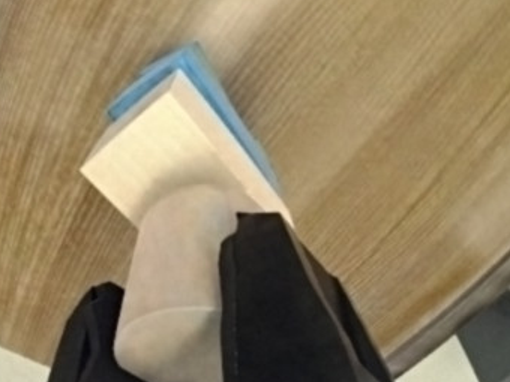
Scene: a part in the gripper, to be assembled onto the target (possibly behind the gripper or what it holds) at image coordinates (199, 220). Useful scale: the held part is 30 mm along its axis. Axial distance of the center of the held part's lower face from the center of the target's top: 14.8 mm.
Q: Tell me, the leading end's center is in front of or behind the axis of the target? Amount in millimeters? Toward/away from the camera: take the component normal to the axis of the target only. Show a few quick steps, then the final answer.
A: Leading end at (206, 239), target at (199, 220)
Gap along the axis ≈ 14.8 mm
Pushed straight on, it lands at (207, 204)
Its miss has a component of 17.1 px toward the viewer
Scale that way ≈ 3.42 px/mm
Offset = 17.1 / 3.42 = 5.0 mm
So: 5.0 mm in front
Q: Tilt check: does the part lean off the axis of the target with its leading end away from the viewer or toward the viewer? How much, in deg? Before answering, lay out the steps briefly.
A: If it were straight, the part would be seen about 36° from end-on
It's seen about 41° from end-on
Its rear end leans 41 - 36 = 5° away from the viewer, so its leading end points toward the viewer
So: 5° toward
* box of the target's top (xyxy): [75, 91, 307, 311]
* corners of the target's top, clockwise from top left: (75, 168), (169, 91), (307, 267), (222, 311)
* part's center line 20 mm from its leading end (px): (203, 314)
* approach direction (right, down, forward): [-0.03, -0.62, 0.78]
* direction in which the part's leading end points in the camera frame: [-0.01, -0.69, 0.72]
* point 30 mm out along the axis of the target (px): (195, 307)
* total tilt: 5°
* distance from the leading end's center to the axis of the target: 5.3 mm
